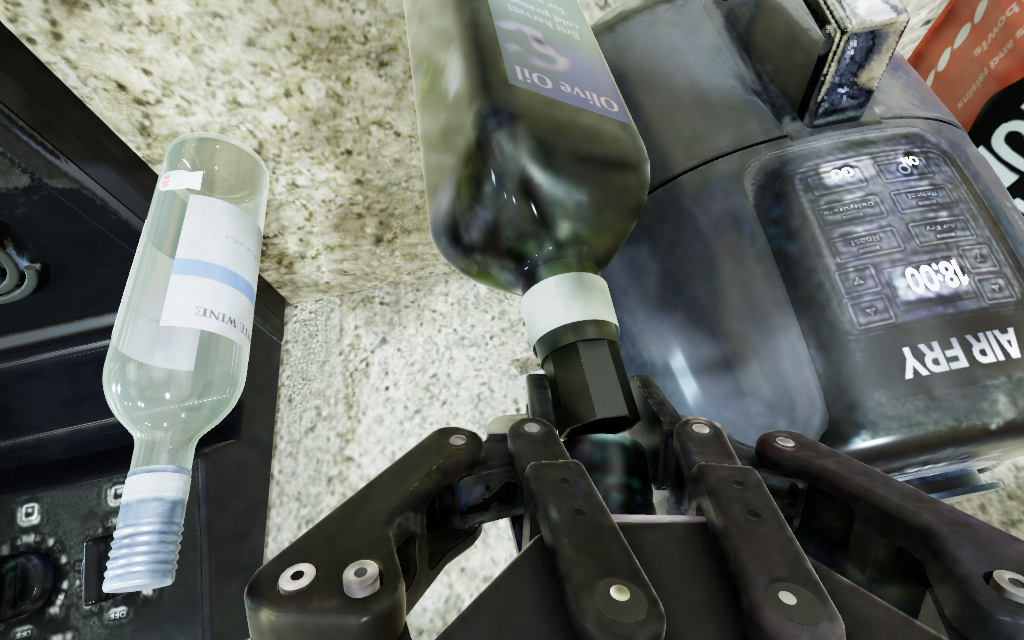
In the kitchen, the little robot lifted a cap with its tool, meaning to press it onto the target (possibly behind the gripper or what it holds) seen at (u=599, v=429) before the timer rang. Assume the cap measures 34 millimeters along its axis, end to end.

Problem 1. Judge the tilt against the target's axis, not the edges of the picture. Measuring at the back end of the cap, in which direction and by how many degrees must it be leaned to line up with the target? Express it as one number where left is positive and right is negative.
-7.6°
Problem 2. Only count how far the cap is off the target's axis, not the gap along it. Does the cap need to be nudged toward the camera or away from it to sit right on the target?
Toward it
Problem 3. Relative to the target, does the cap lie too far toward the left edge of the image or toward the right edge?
It lies too far toward the left edge.
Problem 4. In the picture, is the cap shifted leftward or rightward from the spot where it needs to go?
It's shifted leftward.
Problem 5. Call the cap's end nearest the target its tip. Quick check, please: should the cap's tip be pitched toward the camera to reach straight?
Yes
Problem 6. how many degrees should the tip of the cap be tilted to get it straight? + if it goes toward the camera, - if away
+12.0°
